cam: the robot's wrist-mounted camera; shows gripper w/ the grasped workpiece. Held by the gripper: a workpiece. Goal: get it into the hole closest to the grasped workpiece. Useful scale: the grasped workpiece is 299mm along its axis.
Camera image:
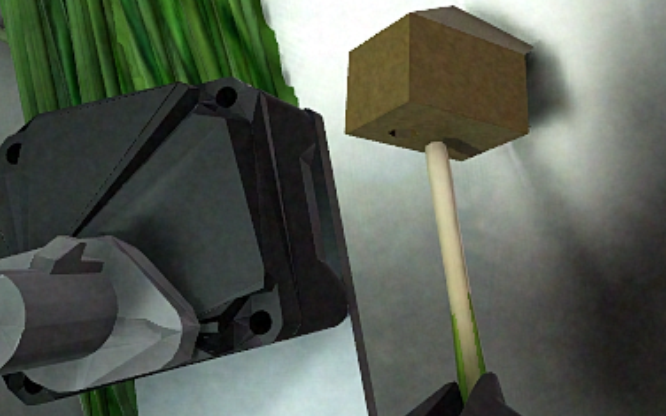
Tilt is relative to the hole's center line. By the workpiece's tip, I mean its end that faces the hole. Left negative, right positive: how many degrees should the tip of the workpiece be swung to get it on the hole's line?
8°

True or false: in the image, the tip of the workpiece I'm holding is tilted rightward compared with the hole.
False

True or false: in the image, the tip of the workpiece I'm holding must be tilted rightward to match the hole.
True

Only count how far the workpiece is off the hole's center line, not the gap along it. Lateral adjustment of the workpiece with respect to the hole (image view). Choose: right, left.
Left

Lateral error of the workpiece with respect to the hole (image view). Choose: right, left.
Right

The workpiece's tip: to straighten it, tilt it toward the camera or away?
Toward, by 5°.

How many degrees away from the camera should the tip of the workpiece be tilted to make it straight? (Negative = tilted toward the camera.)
-5°
